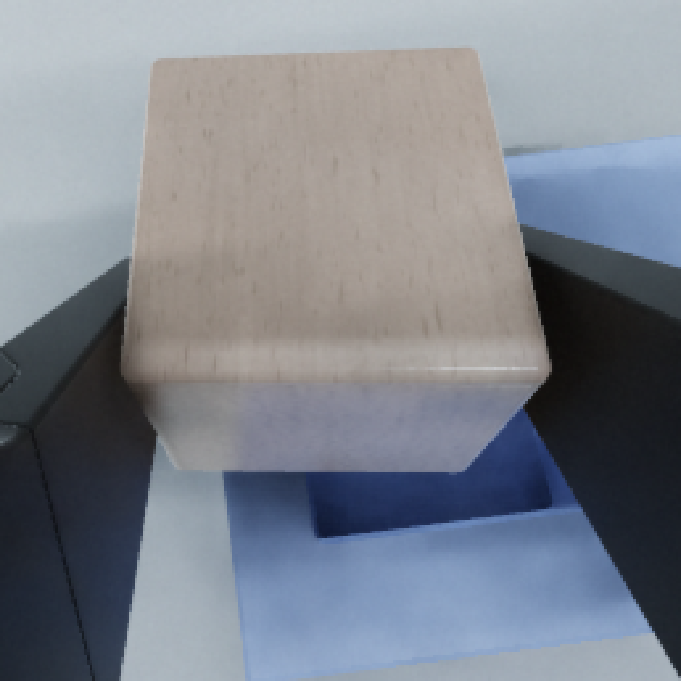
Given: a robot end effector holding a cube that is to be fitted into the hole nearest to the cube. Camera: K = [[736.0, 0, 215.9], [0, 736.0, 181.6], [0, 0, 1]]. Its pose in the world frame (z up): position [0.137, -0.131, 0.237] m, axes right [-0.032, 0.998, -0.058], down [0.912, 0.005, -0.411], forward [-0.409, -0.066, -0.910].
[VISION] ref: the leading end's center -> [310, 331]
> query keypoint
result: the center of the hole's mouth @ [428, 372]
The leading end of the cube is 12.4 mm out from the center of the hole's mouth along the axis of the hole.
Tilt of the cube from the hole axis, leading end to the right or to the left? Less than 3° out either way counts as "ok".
ok
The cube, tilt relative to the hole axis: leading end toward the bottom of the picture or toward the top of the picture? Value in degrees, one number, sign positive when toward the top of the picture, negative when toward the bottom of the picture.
-9.0
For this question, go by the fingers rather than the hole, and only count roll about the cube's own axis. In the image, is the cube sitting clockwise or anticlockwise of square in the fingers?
clockwise
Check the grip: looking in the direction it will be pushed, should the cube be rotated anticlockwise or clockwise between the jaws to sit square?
It should be rotated anticlockwise between the jaws.
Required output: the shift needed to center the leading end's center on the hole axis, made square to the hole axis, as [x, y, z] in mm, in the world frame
[4.1, 21.9, 0.0]
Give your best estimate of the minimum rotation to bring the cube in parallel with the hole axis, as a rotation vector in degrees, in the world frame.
[-2, 9, 0]
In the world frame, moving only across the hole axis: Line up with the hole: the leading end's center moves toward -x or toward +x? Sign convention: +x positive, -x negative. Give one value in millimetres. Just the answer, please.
4.1
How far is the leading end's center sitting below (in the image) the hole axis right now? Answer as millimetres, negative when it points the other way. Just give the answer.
-4.8
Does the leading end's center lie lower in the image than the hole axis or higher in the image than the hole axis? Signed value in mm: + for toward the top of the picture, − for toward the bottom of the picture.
4.8
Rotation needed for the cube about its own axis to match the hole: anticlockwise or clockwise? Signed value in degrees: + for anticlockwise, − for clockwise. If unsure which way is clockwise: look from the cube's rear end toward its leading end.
7.5
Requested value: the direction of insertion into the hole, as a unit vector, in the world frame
[0.00, 0.00, -1.00]
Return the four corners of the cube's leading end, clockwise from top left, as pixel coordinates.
[186, 217], [427, 213], [467, 475], [172, 472]
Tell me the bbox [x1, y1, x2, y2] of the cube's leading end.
[172, 213, 467, 475]
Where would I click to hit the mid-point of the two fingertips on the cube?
[295, 273]
